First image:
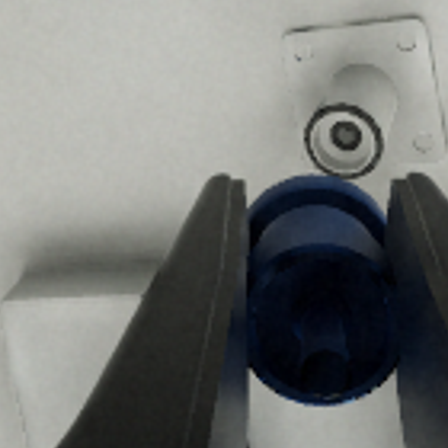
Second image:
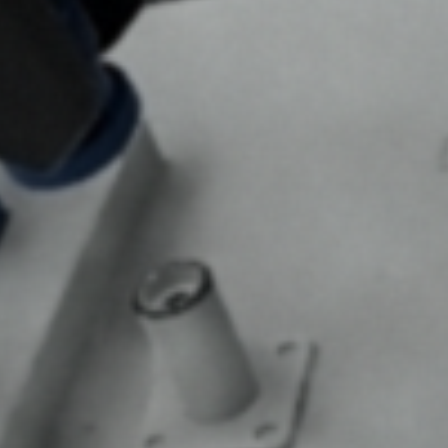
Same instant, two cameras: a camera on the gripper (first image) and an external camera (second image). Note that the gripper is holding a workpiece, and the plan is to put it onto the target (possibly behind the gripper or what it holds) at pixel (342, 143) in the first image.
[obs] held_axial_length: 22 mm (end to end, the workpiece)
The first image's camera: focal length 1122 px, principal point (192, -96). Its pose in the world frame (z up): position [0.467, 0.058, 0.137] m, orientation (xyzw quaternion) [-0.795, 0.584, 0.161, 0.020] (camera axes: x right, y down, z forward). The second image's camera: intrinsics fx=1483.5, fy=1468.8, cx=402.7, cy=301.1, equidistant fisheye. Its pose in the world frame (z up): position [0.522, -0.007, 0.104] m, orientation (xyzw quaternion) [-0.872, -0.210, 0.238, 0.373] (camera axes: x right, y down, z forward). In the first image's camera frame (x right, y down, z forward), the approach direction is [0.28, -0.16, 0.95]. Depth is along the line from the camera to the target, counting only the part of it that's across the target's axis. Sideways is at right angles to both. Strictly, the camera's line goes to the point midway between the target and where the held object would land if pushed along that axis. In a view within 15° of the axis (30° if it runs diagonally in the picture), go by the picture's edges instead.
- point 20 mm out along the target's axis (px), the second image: (95, 122)
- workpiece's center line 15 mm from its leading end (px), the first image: (322, 328)
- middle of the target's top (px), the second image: (170, 286)
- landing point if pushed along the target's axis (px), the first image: (346, 168)
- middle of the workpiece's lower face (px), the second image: (72, 135)

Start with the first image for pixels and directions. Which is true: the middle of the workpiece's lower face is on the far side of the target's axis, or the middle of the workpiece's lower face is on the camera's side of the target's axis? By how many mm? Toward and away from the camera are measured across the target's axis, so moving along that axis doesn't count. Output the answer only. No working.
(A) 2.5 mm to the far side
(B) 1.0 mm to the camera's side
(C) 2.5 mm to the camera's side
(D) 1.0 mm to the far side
A

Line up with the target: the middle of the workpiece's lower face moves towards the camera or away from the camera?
towards
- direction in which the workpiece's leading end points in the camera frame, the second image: [0.27, 0.59, 0.76]
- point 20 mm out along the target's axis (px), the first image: (308, 223)
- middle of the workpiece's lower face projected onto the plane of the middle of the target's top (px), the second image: (145, 288)
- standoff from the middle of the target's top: 19.0 mm
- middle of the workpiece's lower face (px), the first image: (314, 248)

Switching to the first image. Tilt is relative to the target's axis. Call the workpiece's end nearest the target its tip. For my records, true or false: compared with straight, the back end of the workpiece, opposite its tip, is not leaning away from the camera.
True
